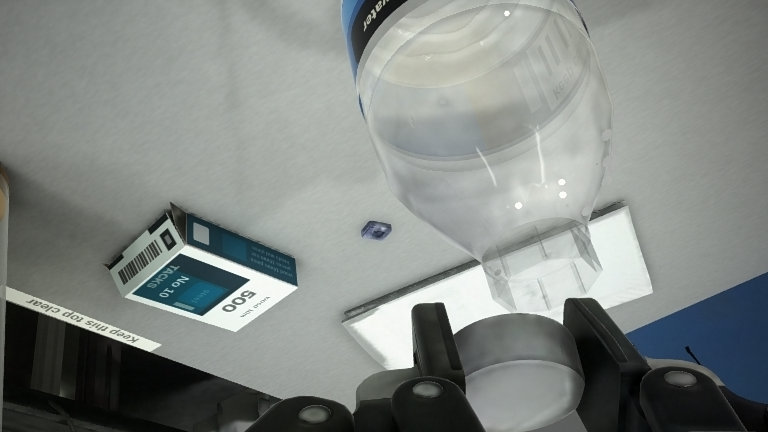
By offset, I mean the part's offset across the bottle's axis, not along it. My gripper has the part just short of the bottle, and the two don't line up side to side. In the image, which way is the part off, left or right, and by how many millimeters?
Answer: Left, 12.9 mm

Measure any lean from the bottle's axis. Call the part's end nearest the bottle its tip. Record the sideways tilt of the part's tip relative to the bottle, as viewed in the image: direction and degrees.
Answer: Right, 5°

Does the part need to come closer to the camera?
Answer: Yes.

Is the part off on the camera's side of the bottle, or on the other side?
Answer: the other side

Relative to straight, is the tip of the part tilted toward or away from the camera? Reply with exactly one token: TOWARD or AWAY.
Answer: AWAY

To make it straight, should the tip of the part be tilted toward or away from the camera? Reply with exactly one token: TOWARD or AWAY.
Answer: TOWARD
